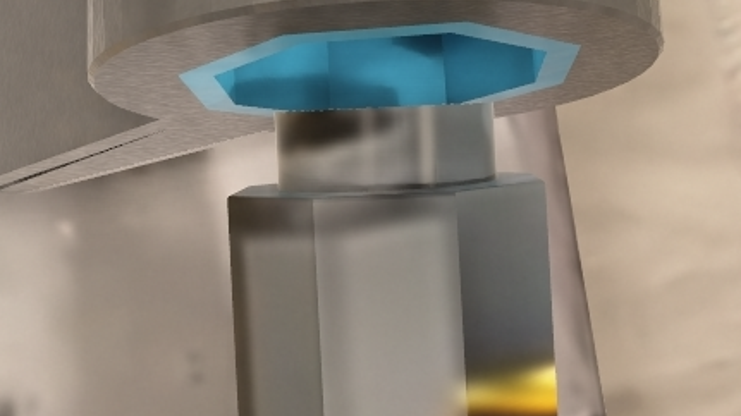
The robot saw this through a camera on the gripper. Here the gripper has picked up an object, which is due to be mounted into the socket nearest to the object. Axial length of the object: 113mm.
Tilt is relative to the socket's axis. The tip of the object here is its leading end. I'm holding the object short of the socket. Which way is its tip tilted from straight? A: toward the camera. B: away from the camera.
A
